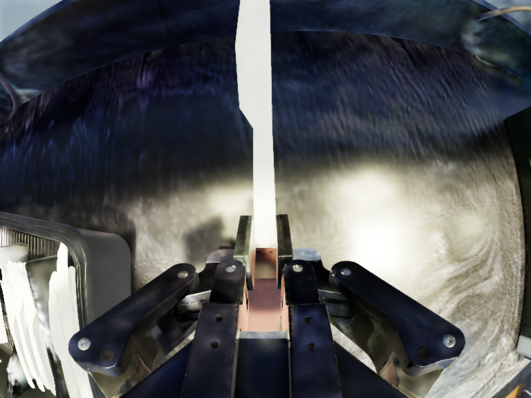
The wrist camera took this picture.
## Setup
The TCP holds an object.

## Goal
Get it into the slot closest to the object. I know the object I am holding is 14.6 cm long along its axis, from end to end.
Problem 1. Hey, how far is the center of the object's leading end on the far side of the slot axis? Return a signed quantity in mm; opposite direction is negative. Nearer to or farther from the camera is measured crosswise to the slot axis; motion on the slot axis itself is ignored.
-3.9

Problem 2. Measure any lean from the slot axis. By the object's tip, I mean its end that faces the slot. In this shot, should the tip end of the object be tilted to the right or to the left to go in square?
It should be tilted to the left.

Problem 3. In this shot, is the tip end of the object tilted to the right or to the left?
It's tilted to the right.

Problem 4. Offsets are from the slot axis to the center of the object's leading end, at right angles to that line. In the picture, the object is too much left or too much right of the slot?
Too much right
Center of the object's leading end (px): (266, 246)
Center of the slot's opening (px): (262, 252)
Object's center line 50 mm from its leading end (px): (261, 164)
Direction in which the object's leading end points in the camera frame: [0.05, 0.90, 0.43]
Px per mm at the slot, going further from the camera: 1.0
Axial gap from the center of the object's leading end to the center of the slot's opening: 7.5 mm
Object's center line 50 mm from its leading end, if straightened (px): (271, 164)
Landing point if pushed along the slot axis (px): (265, 256)
